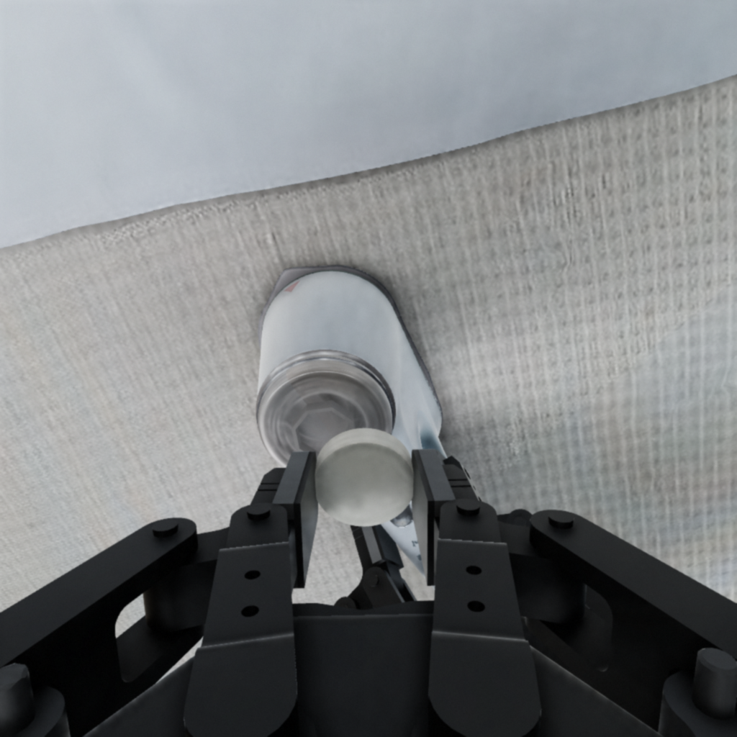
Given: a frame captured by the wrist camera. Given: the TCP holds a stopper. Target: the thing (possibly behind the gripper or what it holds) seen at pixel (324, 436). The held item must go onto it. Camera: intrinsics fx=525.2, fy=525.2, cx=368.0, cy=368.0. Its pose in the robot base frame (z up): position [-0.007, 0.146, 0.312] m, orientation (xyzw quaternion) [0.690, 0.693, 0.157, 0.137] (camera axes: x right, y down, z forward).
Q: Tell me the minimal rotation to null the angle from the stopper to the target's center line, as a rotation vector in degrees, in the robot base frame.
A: [0, 0, 0]

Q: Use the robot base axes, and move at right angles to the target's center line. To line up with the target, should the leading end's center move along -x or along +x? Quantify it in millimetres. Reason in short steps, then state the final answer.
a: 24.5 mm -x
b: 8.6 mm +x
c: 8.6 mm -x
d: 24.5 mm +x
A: Move right ≈ -14.0 mm, along [0.04, 1.00, 0.00]
Move to the far side ≈ 9.2 mm, along [1.00, -0.04, 0.00]
x: -14.0 × 0.04 + 9.2 × 1.0 = 8.6 mm
Final answer: b

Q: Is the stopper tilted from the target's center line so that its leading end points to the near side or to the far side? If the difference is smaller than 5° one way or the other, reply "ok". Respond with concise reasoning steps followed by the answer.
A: Leading end at (364, 470)
10 mm back along its center line: (364, 490)
If it were straight, that would be at (364, 490)
The difference has a component of 0.2 px to the near side
At about 2.81 px/mm, that's 0.2 / 2.81 = 0.1 mm
Its tail end leans asin(0.1 / 10) = 1° that way, so its leading end points to the far side
Final answer: ok

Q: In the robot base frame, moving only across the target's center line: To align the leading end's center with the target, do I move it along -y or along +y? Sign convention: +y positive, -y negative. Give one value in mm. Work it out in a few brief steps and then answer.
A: Move right ≈ -14.0 mm, along [0.04, 1.00, 0.00]
Move to the far side ≈ 9.2 mm, along [1.00, -0.04, 0.00]
y: -14.0 × 1.0 + 9.2 × -0.04 = -14.4 mm
Final answer: -14.4

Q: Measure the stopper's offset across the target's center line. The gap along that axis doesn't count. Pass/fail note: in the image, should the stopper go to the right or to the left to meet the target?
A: To the left

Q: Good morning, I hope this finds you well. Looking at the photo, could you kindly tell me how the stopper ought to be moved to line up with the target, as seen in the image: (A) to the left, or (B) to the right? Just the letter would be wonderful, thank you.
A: A

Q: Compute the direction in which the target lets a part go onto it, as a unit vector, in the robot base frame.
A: [0.00, 0.00, -1.00]

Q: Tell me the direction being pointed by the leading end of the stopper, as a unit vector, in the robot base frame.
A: [0.01, 0.01, -1.00]

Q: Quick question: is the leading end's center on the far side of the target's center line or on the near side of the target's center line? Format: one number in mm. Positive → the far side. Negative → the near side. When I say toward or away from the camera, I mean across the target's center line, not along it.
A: -9.2

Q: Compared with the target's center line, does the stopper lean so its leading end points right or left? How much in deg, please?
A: 0°
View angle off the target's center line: 31°
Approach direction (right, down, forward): [-0.03, -0.41, 0.91]
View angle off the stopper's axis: 35°
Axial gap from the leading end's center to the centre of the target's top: 34.8 mm
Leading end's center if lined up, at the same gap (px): (318, 493)
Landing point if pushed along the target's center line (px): (362, 415)
